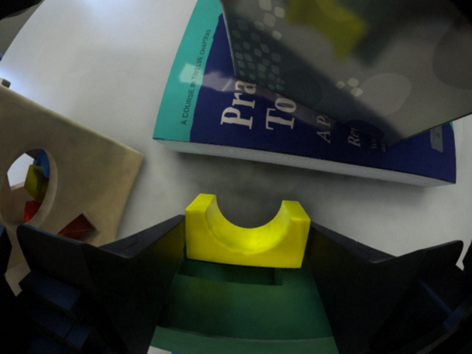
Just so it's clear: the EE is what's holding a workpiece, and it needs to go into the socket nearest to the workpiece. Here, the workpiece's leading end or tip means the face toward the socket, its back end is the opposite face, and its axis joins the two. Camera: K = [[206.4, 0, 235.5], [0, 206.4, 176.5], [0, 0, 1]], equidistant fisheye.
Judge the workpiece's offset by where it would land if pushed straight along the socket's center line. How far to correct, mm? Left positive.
10 mm
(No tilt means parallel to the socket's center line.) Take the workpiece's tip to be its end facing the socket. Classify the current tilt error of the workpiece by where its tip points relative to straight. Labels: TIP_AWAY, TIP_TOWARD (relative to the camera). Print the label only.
TIP_TOWARD
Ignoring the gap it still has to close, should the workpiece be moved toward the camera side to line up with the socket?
Yes
